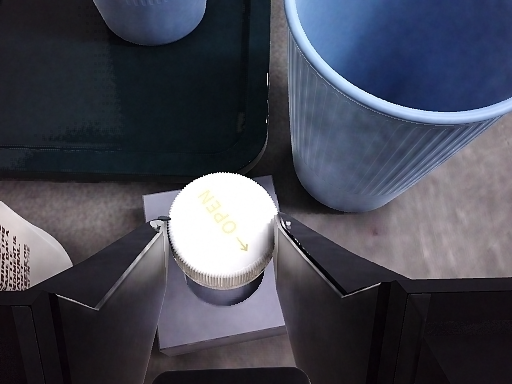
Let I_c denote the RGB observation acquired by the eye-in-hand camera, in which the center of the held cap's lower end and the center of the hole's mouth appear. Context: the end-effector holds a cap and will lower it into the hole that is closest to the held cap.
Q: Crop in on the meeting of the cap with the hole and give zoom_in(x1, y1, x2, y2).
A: zoom_in(150, 140, 350, 340)
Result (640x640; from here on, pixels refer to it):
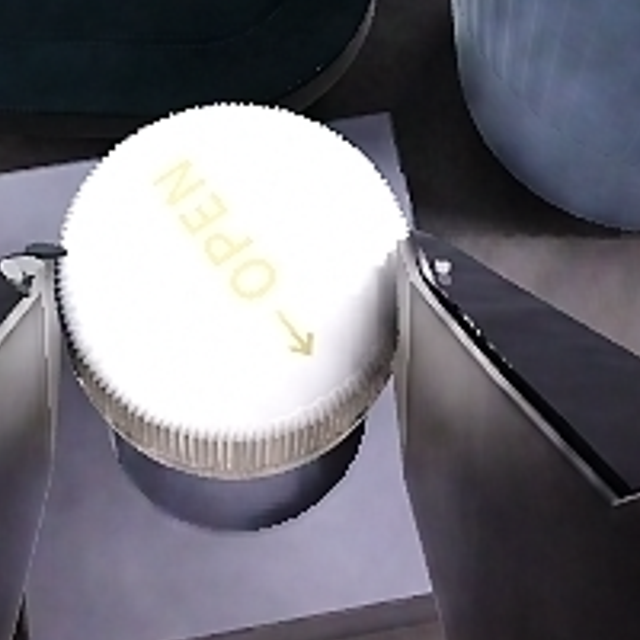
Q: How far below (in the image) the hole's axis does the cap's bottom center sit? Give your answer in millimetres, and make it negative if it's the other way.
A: 4
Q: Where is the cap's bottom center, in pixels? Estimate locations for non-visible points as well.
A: (236, 316)
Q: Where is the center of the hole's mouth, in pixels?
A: (237, 399)
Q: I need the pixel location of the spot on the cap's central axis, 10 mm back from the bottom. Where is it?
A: (235, 282)
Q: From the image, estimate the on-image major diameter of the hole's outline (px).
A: 263
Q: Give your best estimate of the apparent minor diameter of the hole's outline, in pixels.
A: 254
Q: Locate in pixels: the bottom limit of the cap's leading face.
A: (231, 480)
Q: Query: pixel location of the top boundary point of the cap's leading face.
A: (240, 165)
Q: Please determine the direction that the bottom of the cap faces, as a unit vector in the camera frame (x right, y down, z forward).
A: [-0.05, 0.38, 0.92]
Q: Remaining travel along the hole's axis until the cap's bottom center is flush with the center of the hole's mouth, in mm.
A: Can't tell exactly when looking along the axis: about 45 to 66 mm. A look from the side would settle it.
